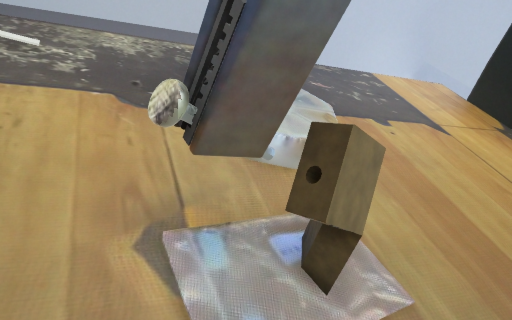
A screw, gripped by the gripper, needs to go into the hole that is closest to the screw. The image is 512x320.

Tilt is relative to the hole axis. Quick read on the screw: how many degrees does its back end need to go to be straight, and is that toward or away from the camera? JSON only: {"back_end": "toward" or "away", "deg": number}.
{"back_end": "away", "deg": 4}

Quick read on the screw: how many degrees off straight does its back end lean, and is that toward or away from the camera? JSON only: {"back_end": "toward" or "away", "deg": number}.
{"back_end": "toward", "deg": 4}

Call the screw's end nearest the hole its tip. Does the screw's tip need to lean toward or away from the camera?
It needs to lean toward the camera.
